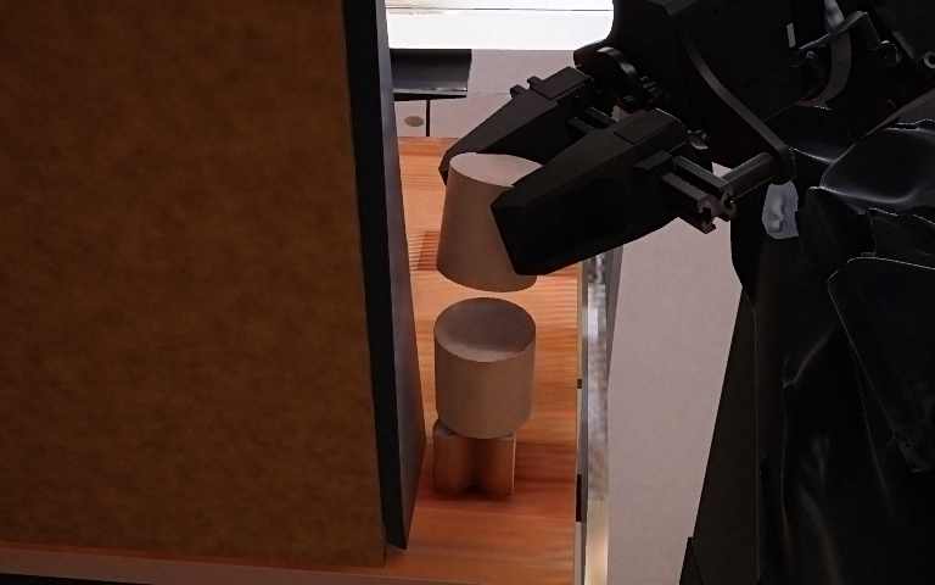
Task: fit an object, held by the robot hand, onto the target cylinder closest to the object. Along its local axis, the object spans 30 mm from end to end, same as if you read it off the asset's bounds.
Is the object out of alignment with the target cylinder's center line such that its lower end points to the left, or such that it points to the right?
left
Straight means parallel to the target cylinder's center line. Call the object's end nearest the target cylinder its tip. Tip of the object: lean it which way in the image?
Right
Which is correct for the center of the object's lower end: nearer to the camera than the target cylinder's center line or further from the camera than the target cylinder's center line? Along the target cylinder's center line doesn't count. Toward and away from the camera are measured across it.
further
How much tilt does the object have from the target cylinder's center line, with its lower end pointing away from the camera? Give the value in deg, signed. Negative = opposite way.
-12.9
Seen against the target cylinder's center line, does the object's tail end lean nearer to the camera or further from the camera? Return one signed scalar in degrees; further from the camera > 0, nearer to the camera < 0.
12.9
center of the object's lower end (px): (486, 270)
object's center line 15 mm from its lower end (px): (494, 220)
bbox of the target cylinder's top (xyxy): [433, 296, 536, 361]
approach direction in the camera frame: [0.00, 0.80, 0.60]
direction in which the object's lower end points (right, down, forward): [-0.14, 0.90, 0.41]
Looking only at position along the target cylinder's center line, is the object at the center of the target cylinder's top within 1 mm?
no
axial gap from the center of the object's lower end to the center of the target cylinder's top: 16.0 mm
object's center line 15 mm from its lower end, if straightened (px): (486, 225)
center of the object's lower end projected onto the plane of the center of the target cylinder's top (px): (485, 315)
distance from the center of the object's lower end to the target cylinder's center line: 5.6 mm
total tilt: 15.0°
